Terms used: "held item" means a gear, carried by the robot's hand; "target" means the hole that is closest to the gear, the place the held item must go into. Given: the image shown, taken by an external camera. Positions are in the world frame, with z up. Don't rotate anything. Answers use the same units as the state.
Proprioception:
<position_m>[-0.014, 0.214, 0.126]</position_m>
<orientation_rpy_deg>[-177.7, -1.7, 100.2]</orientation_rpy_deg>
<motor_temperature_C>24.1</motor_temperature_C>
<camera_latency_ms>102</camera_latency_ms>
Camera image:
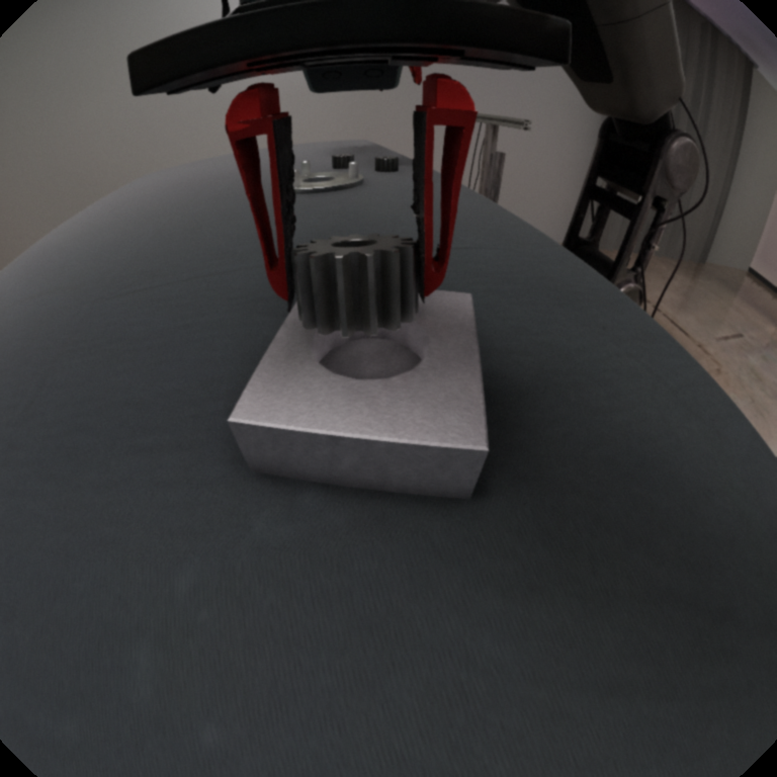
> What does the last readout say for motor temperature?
24.1 C
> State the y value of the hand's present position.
0.214 m
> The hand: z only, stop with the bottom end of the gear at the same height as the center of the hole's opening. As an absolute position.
[-0.014, 0.214, 0.113]
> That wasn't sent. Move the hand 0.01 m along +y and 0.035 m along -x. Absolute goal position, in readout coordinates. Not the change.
[-0.049, 0.224, 0.126]
